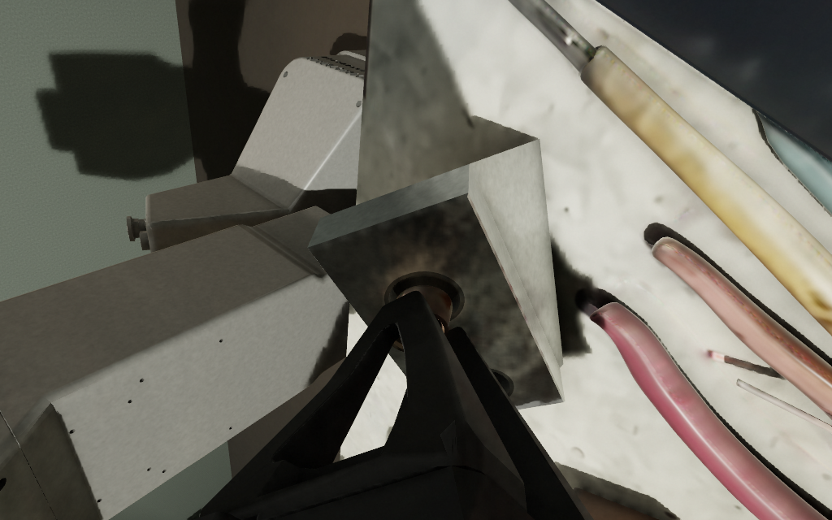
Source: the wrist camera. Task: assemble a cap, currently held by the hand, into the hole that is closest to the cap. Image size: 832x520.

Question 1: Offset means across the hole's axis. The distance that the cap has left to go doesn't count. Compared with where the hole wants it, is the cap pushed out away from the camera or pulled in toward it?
Pushed out
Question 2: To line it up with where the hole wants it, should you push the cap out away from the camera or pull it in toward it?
Pull in
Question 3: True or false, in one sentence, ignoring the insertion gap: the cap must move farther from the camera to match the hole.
False, it must not move farther from the camera.
